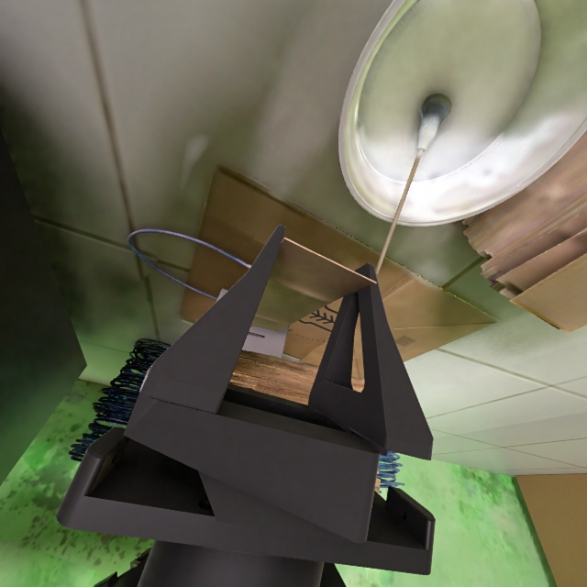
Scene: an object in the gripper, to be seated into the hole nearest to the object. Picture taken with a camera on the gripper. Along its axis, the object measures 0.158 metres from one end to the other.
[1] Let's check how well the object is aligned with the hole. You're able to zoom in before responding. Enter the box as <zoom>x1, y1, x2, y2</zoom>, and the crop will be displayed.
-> <zoom>200, 240, 340, 380</zoom>
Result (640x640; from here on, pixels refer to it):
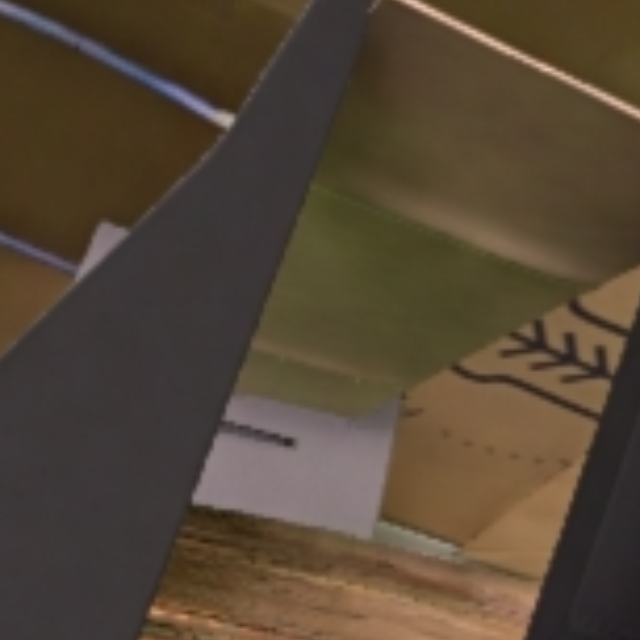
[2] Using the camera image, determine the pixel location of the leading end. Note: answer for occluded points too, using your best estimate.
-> [259, 396]
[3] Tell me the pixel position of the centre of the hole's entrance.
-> [198, 418]
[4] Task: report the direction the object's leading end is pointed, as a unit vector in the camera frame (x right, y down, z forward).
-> [-0.34, 0.30, 0.89]
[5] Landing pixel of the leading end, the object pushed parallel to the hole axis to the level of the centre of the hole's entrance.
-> [254, 396]
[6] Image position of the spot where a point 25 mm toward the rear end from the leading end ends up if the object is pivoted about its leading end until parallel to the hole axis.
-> [285, 393]
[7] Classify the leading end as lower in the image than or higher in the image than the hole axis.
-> higher
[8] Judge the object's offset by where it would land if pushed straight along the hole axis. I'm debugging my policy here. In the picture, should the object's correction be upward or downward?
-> Downward
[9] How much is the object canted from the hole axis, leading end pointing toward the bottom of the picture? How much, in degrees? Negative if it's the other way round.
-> +9.2
